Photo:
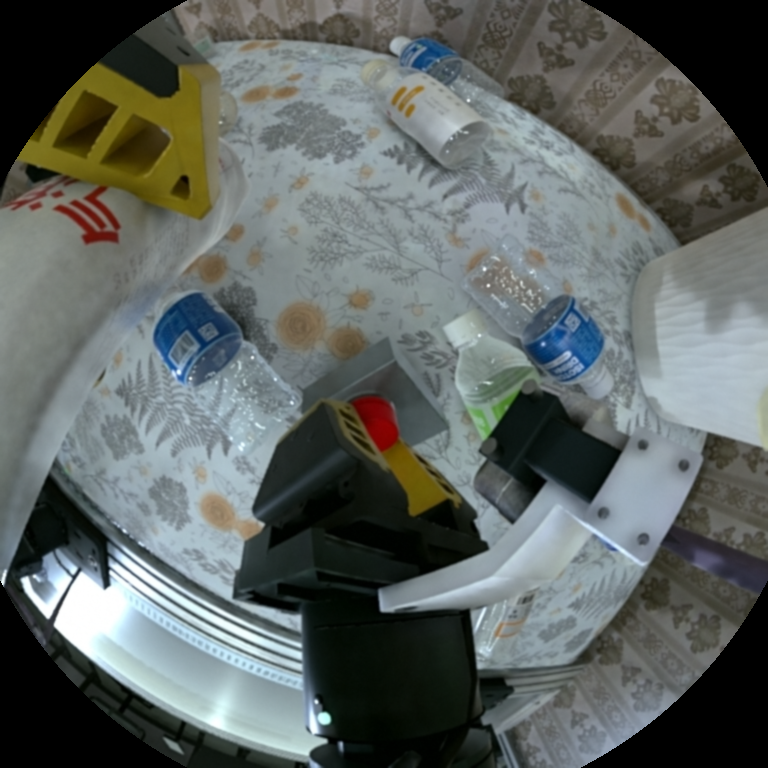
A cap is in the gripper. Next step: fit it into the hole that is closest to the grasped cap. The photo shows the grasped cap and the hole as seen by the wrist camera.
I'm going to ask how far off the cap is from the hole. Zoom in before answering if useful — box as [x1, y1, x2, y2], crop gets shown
[300, 340, 420, 460]
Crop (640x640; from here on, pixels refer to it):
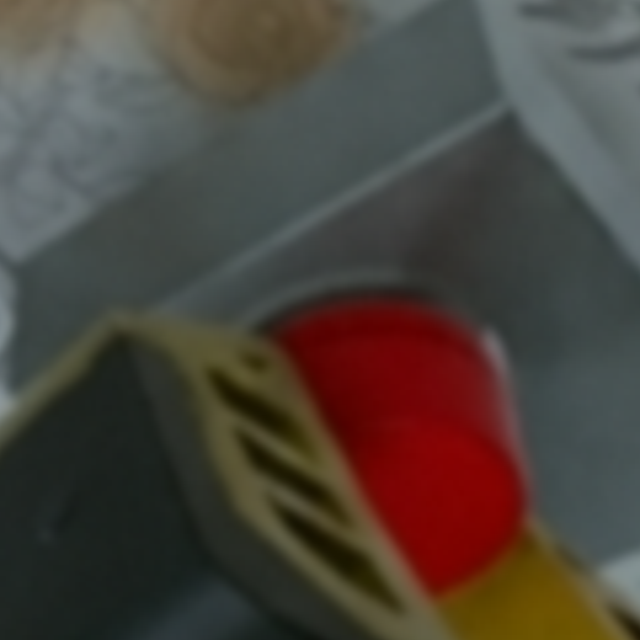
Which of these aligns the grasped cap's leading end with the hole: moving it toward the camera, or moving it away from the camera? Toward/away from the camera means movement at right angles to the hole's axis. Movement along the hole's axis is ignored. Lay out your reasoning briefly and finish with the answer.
Leading end at (365, 407), hole at (362, 388)
Gap along the axis ≈ 8.5 mm
Pushed straight in, it lands at (357, 350)
Its miss has a component of 38.3 px toward the camera
Scale that way ≈ 6.16 px/mm
Offset = 38.3 / 6.16 = 6.2 mm
So: Away
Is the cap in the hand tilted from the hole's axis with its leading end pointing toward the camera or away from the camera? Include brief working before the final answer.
Leading end at (365, 407)
10 mm back along its center line: (375, 477)
If it were straight, that would be at (376, 481)
The difference has a component of 4.0 px toward the camera
At about 6.2 px/mm, that's 4.0 / 6.2 = 0.6 mm
Its rear end leans asin(0.6 / 10) = 3° that way, so its leading end points away from the camera
So: Away
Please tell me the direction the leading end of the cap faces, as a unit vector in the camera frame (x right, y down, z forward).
[-0.14, -0.62, 0.77]
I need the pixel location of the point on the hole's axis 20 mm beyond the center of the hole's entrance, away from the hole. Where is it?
(383, 529)
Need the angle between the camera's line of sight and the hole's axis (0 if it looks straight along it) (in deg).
48 degrees
